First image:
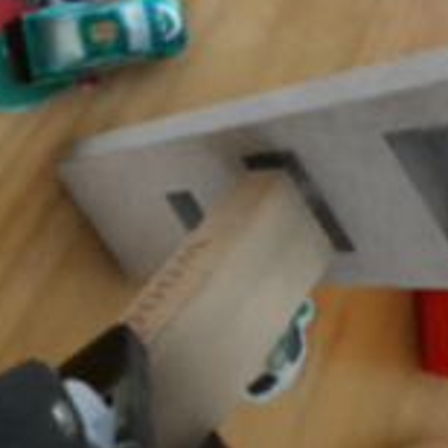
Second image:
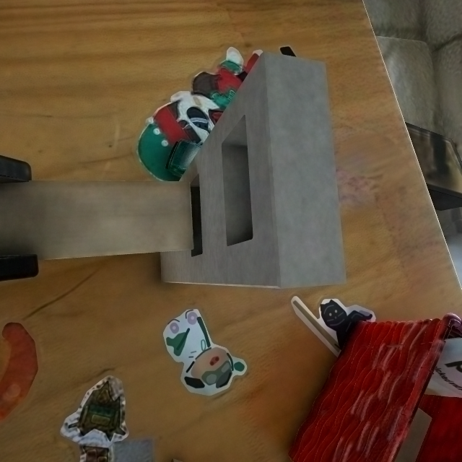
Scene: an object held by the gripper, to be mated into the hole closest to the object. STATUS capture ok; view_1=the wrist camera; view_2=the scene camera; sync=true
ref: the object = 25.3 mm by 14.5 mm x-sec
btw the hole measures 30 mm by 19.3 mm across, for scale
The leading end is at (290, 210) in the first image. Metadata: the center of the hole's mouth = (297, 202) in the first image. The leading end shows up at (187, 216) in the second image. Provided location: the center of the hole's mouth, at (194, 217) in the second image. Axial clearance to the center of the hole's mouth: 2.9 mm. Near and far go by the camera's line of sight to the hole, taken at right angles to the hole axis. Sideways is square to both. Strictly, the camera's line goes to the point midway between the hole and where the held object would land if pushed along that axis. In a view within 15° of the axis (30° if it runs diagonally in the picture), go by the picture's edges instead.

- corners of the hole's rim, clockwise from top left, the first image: (240, 156), (291, 148), (357, 251), (302, 252)
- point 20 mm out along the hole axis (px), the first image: (249, 259)
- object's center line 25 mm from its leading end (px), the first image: (232, 287)
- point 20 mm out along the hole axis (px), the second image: (142, 216)
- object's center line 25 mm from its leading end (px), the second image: (119, 219)
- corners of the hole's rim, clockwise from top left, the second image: (199, 172), (202, 253), (191, 257), (188, 186)
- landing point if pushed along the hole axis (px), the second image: (194, 216)
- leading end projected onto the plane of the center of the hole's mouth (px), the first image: (296, 202)

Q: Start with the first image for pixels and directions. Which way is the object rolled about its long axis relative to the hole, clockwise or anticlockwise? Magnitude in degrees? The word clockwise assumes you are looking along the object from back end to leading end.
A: clockwise, 5 degrees

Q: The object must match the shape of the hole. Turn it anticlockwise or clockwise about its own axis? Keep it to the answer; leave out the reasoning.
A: anticlockwise

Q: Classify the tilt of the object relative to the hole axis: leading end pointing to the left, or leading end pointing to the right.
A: left

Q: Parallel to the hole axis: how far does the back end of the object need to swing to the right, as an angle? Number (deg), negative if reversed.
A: -3

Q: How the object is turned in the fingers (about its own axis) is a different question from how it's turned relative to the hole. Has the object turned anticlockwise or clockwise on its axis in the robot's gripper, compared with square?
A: clockwise

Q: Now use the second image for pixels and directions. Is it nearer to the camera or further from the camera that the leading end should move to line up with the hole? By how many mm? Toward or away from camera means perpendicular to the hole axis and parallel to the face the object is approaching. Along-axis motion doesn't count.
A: nearer, 0.1 mm
